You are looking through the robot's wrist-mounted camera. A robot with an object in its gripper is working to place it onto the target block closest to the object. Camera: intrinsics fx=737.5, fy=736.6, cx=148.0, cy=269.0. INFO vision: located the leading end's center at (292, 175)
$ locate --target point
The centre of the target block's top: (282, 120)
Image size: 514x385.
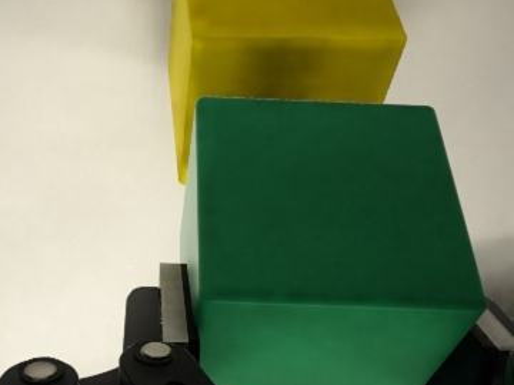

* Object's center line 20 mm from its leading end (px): (300, 245)
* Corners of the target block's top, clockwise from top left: (192, 38), (411, 37), (354, 186), (178, 188)
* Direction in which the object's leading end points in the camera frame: [0.02, -0.83, 0.55]
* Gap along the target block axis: 18 mm
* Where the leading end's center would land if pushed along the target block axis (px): (281, 121)
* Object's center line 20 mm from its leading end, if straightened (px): (307, 243)

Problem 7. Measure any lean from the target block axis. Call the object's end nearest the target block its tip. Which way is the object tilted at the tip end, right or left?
Right

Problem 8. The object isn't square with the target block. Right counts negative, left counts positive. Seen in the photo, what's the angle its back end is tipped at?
4°

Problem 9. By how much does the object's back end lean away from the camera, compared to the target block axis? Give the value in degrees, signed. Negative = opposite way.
0

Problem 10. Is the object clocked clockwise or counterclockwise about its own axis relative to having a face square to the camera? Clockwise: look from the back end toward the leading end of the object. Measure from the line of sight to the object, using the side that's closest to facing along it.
Clockwise
